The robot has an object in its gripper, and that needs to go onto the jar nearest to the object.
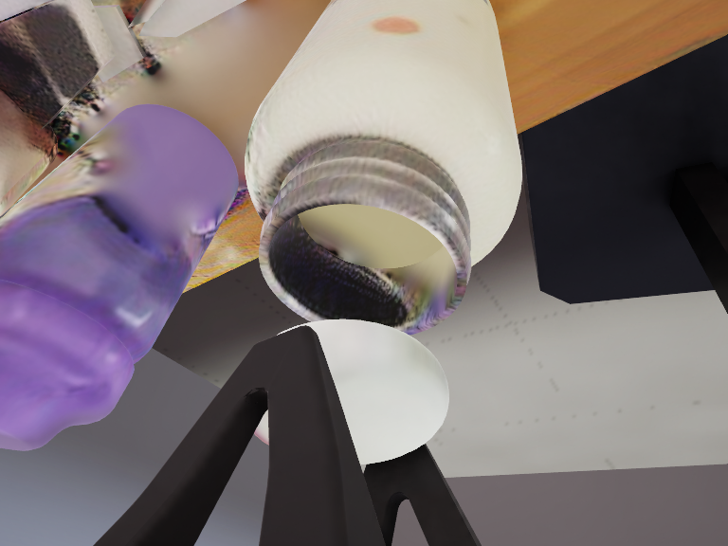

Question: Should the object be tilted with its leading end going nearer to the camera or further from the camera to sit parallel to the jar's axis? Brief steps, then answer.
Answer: Leading end at (345, 373)
10 mm back along its center line: (344, 408)
If it were straight, that would be at (338, 410)
The difference has a component of 1.9 px nearer to the camera
At about 1.69 px/mm, that's 1.9 / 1.69 = 1.1 mm
Its back end leans asin(1.1 / 10) = 6° that way, so its leading end points further from the camera
Answer: Nearer
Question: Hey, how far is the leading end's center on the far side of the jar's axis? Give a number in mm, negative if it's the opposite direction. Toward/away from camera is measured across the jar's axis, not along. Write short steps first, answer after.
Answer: Leading end at (345, 373), jar at (360, 279)
Gap along the axis ≈ 10.1 mm
Pushed straight on, it lands at (352, 340)
Its miss has a component of 60.5 px further from the camera
Scale that way ≈ 2.33 px/mm
Offset = 60.5 / 2.33 = 26.0 mm
Answer: +26.0
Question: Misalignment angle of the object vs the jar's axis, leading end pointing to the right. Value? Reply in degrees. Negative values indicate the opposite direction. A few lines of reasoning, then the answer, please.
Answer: Leading end at (345, 373)
10 mm back along its center line: (344, 408)
If it were straight, that would be at (338, 410)
The difference has a component of 5.5 px to the right
At about 4.13 px/mm, that's 5.5 / 4.13 = 1.3 mm
Its back end leans asin(1.3 / 10) = 7° that way, so its leading end points to the left
Answer: -7
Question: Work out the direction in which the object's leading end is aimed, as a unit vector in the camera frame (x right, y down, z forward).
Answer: [0.00, -0.68, 0.73]
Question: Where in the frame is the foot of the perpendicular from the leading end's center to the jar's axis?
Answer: (353, 315)
